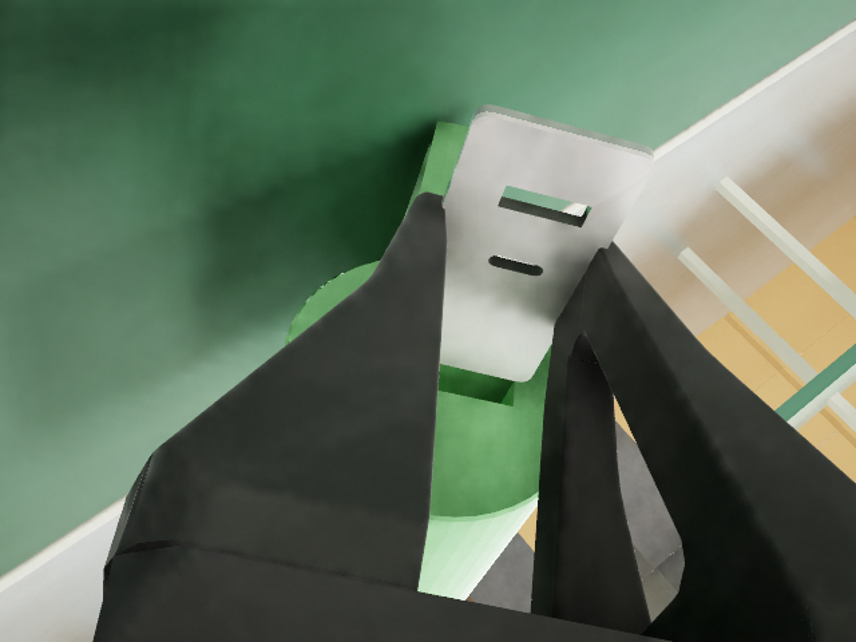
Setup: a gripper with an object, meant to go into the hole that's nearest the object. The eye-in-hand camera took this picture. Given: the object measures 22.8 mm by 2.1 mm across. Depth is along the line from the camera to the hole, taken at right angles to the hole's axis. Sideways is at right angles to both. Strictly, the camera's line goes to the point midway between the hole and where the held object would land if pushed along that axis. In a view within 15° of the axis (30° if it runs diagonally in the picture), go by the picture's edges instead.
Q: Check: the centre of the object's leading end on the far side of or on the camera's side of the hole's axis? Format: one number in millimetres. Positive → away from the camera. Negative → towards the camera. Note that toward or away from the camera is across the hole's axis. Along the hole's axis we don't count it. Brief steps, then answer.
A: Leading end at (459, 363), hole at (437, 376)
Gap along the axis ≈ 2.7 mm
Pushed straight in, it lands at (455, 372)
Its miss has a component of 11.9 px away from the camera
Scale that way ≈ 4.98 px/mm
Offset = 11.9 / 4.98 = 2.4 mm
So: 2.4

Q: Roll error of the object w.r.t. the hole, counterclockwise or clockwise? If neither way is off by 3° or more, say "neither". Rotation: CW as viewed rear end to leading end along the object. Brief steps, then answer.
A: Across its leading end, its midline runs from (391, 347) to (527, 378)
Matched to the hole, that would run from (390, 348) to (527, 377)
So it's rolled about 1° clockwise
So: neither

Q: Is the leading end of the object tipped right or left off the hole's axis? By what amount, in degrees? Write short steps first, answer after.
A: Leading end at (459, 363)
50 mm back along its center line: (567, 135)
If it were straight, that would be at (573, 134)
The difference has a component of 5.0 px left
At about 8.36 px/mm, that's 5.0 / 8.36 = 0.6 mm
Its rear end leans asin(0.6 / 50) = 1° that way, so its leading end points right
So: 1° right

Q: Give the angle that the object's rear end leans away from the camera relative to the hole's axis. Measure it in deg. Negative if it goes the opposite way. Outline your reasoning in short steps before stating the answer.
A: If it were straight, the object would be seen about 38° from end-on
It's seen about 37° from end-on
Its rear end leans 38 - 37 = 1° towards the camera, so its leading end points away from the camera
So: -1
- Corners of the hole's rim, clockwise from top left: (360, 346), (514, 380), (513, 406), (356, 372)
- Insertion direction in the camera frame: [-0.25, 0.58, 0.78]
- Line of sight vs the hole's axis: 36°
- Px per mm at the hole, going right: 6.2
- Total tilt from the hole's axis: 1°
